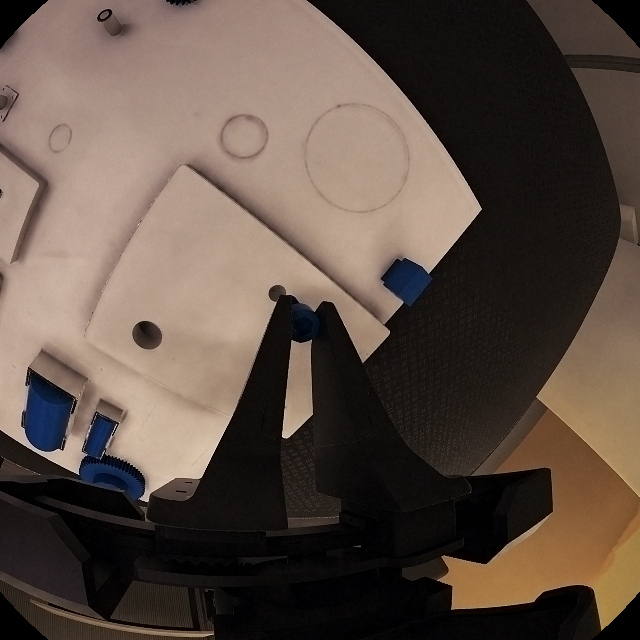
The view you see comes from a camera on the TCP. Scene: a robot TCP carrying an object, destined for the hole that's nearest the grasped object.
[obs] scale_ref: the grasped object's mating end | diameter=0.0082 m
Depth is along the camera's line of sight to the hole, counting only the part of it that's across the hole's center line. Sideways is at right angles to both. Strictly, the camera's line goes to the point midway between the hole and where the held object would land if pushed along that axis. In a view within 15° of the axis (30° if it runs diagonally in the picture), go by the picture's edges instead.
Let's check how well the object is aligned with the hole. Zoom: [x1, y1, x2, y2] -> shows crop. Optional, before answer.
[220, 240, 320, 340]
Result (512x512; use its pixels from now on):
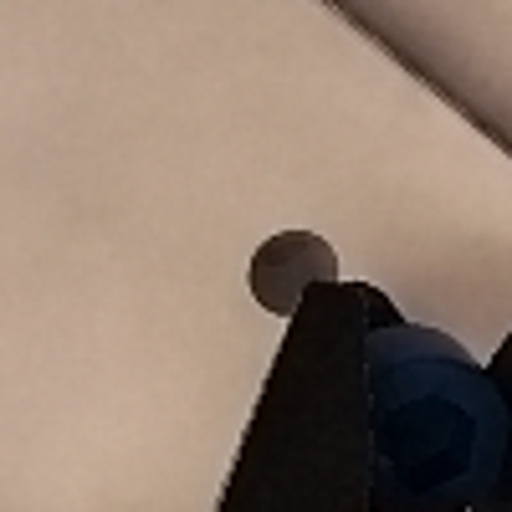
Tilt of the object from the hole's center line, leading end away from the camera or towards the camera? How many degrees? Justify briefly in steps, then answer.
If it were straight, the object would be seen about 26° from end-on
It's seen about 21° from end-on
Its back end leans 26 - 21 = 5° towards the camera, so its leading end points away from the camera
Final answer: away, 5°
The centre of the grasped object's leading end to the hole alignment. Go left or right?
left
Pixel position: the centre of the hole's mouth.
(294, 274)
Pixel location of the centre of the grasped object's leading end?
(349, 324)
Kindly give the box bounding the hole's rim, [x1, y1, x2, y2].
[249, 231, 338, 316]
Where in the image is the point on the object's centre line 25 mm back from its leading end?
(417, 429)
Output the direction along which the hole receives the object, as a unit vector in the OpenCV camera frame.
[-0.30, -0.44, 0.85]
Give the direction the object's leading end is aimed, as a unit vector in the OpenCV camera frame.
[-0.29, -0.35, 0.89]
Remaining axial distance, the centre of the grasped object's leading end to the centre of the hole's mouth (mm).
19.4 mm
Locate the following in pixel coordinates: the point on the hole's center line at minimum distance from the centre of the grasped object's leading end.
(331, 354)
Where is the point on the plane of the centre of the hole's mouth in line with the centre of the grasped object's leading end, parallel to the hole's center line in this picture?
(309, 247)
